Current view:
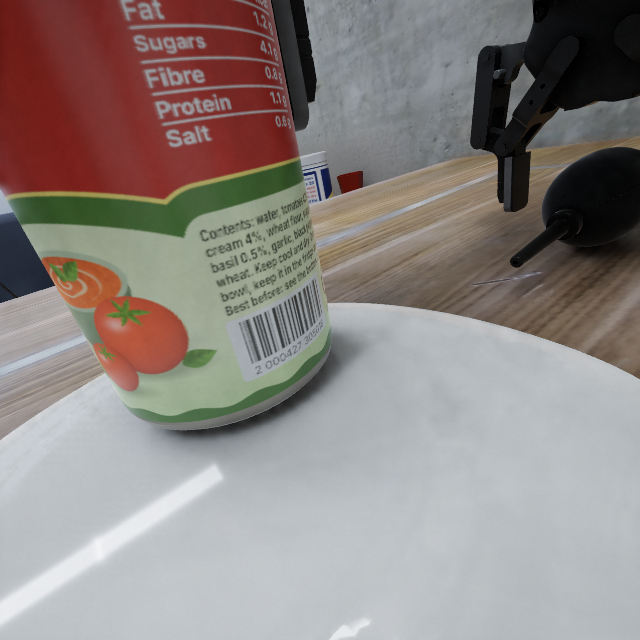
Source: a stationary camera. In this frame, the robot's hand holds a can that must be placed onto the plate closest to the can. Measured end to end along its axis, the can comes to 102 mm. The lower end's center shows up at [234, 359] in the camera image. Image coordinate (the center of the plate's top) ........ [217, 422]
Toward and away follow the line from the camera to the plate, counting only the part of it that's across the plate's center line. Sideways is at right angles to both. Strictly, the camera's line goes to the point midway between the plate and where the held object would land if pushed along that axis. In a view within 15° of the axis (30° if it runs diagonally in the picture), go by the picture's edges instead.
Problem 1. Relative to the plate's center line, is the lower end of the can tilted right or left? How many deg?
Left, 1°
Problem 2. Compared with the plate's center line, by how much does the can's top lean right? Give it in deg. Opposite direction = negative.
1
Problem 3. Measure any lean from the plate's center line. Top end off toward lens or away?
toward
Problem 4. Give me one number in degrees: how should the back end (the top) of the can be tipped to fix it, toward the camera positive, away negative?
-2°
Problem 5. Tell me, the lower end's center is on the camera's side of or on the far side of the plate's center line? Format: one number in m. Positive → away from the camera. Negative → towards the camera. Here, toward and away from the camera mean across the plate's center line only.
0.0224
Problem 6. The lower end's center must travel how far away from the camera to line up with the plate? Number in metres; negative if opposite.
-0.0224
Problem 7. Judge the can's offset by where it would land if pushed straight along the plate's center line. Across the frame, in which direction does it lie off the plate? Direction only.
right
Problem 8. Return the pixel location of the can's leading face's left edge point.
[131, 400]
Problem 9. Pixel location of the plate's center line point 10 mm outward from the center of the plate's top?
[204, 393]
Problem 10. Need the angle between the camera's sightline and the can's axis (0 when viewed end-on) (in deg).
60°
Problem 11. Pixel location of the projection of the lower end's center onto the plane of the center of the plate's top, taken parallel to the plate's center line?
[238, 369]
